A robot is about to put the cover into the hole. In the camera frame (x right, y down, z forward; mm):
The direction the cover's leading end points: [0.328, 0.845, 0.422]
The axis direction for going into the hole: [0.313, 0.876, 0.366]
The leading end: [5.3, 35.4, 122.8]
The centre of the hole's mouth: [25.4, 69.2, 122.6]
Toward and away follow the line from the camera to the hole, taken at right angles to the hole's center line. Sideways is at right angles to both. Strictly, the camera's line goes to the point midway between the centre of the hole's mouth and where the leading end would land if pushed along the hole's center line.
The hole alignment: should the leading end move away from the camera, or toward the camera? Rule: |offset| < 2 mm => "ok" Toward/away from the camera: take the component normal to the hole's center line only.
Toward
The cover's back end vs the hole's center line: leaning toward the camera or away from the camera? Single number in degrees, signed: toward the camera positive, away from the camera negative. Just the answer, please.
3
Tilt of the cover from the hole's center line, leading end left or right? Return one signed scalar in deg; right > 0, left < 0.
1
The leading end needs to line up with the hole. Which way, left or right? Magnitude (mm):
7.1 mm right
